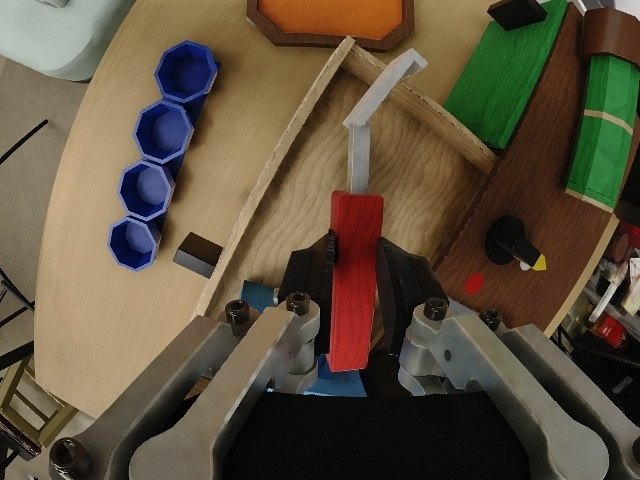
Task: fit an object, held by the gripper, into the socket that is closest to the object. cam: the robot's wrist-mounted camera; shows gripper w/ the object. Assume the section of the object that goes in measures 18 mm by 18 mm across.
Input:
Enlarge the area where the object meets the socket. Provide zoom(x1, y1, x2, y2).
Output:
zoom(240, 230, 450, 440)
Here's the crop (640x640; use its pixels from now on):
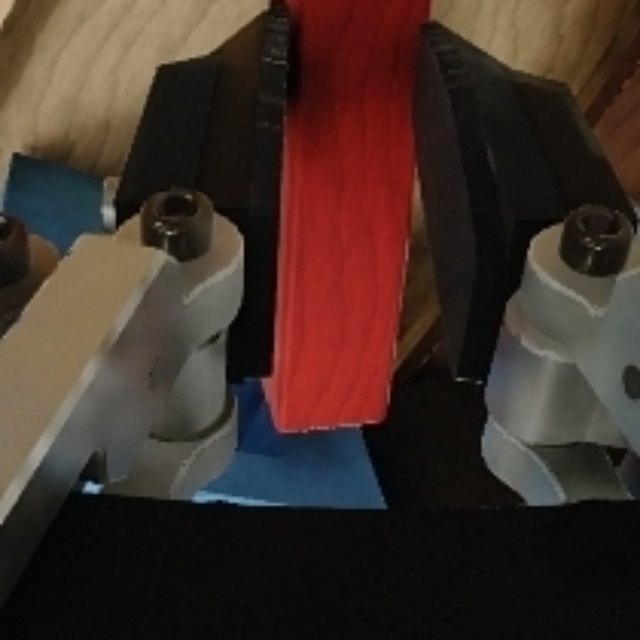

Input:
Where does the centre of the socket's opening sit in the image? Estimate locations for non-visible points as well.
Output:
[221, 406]

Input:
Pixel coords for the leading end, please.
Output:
[320, 399]

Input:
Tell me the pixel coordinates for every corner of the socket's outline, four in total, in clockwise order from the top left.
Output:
[158, 354], [270, 378], [290, 460], [166, 437]

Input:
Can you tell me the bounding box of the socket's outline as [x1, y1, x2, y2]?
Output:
[158, 354, 290, 460]

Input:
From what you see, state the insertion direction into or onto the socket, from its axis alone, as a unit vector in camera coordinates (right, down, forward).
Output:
[-0.36, 0.89, 0.27]

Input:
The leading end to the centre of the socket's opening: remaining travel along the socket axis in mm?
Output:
10 mm

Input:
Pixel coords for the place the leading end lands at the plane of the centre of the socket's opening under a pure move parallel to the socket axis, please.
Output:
[297, 440]

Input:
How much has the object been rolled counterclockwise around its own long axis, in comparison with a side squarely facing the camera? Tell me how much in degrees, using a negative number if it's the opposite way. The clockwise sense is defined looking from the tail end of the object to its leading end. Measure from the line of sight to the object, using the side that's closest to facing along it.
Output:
16

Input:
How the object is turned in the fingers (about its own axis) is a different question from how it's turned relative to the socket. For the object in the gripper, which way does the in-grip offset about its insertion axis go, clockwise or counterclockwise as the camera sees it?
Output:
counterclockwise

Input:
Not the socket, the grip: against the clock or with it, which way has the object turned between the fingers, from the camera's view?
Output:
against

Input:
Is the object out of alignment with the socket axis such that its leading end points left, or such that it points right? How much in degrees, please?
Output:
19° right

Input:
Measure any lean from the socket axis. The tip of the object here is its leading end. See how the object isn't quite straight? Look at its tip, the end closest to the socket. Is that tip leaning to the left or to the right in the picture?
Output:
Right
